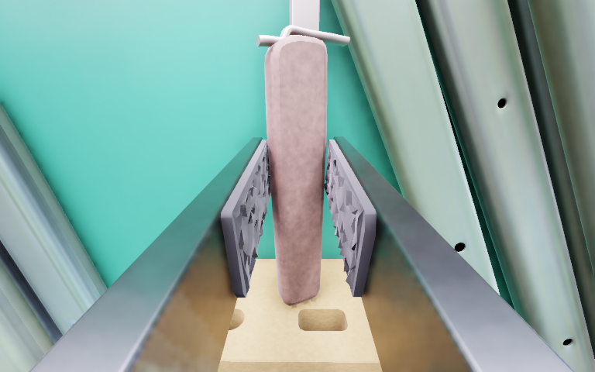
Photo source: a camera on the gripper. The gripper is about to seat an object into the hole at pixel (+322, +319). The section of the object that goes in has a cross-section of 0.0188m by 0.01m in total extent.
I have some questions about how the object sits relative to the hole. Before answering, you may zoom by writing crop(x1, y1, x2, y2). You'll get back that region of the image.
crop(180, 152, 400, 372)
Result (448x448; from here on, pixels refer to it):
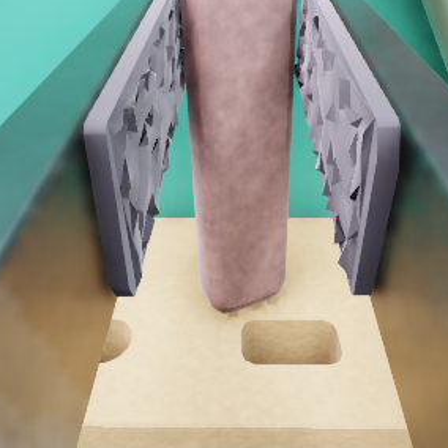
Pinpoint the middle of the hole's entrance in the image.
(290, 341)
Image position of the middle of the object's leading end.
(243, 295)
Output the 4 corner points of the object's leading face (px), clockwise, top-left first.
(203, 292), (264, 272), (283, 298), (219, 321)
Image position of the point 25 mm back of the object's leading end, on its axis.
(242, 195)
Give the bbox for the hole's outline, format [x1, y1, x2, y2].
[241, 319, 341, 364]
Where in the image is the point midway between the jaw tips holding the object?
(241, 29)
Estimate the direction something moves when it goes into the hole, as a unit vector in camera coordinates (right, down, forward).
[0.01, 0.97, 0.25]
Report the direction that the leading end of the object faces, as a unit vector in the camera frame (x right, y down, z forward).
[0.01, 0.97, 0.25]
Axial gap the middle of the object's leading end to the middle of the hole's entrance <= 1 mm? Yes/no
Yes
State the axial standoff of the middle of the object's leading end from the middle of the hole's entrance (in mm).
0.3
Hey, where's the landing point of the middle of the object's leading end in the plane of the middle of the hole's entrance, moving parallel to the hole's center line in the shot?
(243, 296)
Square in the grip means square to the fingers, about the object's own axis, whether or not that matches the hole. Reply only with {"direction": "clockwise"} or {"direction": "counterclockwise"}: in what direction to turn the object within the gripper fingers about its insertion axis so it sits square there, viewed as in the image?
{"direction": "clockwise"}
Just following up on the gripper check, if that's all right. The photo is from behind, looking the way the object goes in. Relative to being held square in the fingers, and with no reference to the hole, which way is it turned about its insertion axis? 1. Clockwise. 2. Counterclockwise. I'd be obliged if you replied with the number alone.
2
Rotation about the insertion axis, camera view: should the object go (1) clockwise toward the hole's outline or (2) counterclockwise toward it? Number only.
1
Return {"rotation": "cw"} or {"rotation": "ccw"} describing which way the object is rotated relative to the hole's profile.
{"rotation": "ccw"}
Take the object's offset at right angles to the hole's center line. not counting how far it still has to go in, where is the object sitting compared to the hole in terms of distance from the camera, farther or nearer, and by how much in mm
farther, 11.5 mm
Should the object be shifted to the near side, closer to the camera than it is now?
Yes
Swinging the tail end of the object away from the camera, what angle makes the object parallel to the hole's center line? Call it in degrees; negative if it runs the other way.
0
